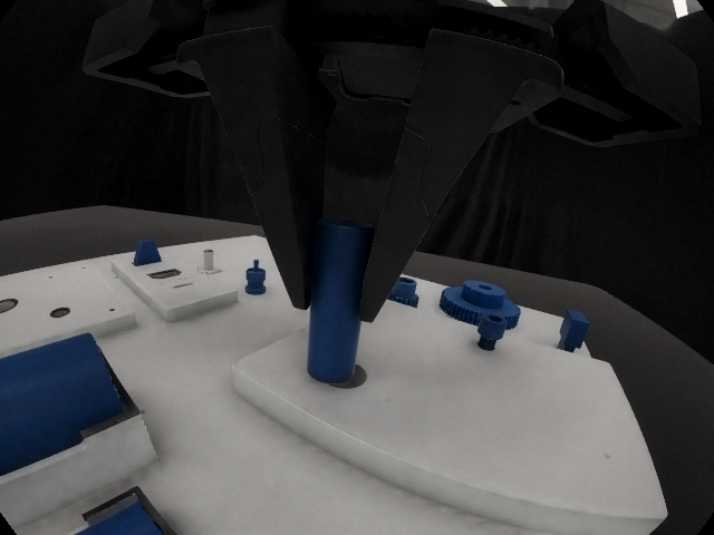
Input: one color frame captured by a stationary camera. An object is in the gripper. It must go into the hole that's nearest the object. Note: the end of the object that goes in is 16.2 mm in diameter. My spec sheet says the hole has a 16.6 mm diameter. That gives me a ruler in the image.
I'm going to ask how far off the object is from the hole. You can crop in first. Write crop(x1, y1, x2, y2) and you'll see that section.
crop(250, 190, 470, 410)
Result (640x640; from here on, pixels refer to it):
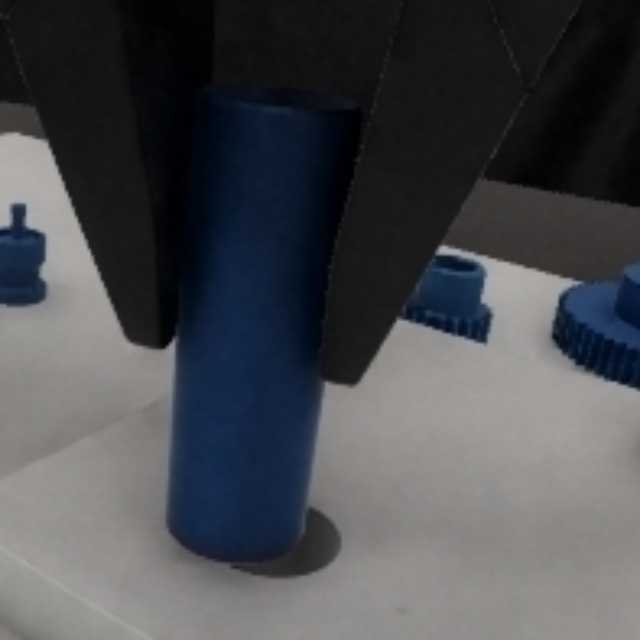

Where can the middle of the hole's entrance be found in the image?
[270, 533]

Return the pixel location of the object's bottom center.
[234, 524]

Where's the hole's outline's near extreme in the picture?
[266, 576]

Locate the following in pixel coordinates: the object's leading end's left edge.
[165, 515]

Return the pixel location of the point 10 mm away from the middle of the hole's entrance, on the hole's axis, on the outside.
[280, 463]

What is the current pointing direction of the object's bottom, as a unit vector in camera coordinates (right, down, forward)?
[-0.12, 0.96, 0.27]

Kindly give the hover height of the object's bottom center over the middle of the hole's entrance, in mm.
1.7 mm

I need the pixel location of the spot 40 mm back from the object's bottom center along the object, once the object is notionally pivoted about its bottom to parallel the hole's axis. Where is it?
[273, 191]

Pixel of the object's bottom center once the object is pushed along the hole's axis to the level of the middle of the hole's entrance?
[233, 536]

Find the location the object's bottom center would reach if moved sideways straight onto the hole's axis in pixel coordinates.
[272, 522]

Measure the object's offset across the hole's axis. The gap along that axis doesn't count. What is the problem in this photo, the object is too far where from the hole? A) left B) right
A

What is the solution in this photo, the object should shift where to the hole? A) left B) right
B

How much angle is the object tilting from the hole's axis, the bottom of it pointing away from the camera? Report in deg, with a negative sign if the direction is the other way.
1.2

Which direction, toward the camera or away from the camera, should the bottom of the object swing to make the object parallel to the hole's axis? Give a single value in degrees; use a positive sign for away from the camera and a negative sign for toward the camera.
-1.2

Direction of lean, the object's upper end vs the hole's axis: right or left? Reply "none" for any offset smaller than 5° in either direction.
none

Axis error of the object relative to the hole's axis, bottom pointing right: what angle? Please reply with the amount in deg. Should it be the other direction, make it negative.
0.6

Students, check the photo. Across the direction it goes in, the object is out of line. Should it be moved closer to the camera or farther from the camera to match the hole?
Farther
